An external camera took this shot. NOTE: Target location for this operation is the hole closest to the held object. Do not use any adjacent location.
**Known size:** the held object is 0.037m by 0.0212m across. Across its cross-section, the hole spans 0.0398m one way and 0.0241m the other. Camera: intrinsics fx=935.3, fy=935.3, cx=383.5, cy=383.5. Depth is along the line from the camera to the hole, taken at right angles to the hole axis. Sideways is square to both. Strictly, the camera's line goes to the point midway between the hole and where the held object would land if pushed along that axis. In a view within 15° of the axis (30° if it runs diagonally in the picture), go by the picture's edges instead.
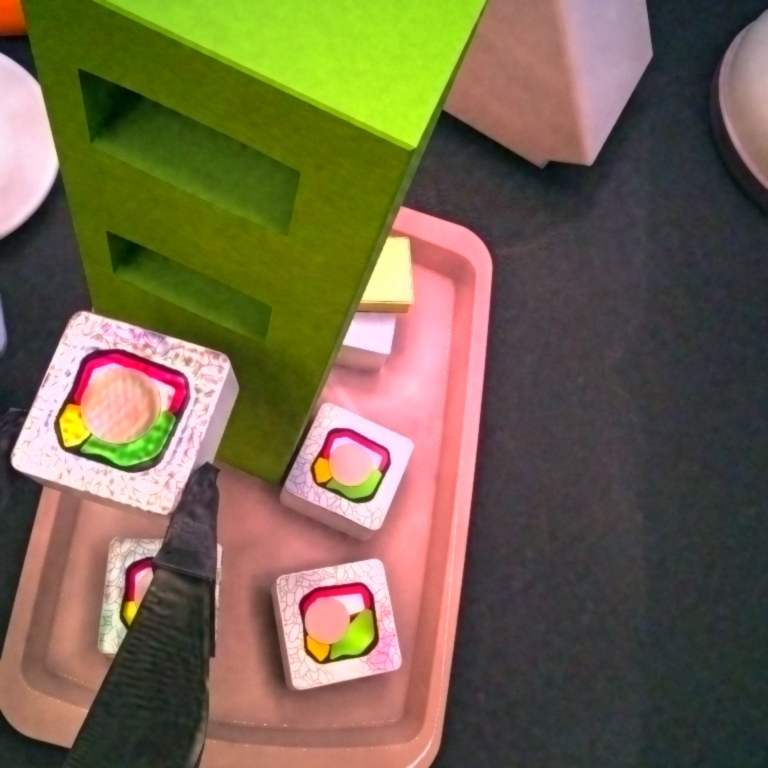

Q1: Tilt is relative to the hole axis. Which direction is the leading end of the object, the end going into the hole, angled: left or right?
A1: left

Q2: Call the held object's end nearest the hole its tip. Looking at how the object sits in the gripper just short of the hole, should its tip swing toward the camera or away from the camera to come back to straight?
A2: Its tip should swing 4° away from the camera.

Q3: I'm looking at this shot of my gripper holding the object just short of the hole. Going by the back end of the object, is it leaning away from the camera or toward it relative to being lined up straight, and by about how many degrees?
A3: Away from the camera, 4°

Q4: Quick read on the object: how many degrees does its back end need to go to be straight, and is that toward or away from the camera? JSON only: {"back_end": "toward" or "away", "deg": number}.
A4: {"back_end": "toward", "deg": 4}

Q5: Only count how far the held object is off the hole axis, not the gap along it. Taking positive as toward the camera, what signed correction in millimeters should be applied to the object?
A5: +4.5 mm

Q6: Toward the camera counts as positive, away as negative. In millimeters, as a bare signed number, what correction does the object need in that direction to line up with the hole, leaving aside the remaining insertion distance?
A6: 4.5
